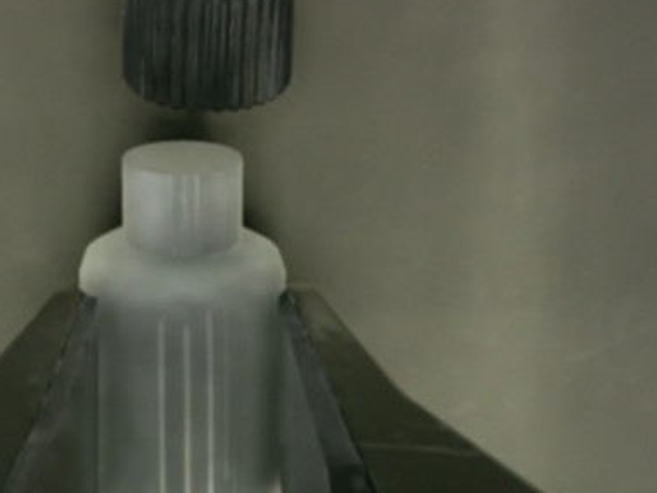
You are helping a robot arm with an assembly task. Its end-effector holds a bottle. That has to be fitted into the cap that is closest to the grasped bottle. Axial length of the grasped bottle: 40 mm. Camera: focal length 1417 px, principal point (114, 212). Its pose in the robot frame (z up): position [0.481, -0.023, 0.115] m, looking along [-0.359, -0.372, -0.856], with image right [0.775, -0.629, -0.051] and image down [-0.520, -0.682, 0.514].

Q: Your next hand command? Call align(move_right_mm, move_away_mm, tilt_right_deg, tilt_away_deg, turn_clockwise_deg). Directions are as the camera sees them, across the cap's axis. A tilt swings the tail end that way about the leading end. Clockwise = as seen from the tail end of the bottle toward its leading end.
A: align(2.1, -2.9, -1, 12, 0)

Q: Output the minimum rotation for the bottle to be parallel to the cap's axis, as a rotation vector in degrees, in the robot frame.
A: [9, -7, -1]

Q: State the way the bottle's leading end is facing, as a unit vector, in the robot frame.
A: [0.60, 0.78, -0.21]

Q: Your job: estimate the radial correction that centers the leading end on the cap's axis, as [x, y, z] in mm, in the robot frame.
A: [1.6, -1.3, 2.9]

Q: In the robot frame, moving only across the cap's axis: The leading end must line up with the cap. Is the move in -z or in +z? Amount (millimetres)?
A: +z, 2.9 mm
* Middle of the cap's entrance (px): (206, 79)
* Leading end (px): (182, 157)
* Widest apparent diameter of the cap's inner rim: 137 px
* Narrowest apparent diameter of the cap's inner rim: 58 px
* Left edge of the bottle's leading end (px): (122, 157)
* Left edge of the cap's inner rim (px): (137, 77)
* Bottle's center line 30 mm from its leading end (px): (181, 429)
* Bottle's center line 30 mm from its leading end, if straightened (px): (176, 398)
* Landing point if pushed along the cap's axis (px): (184, 65)
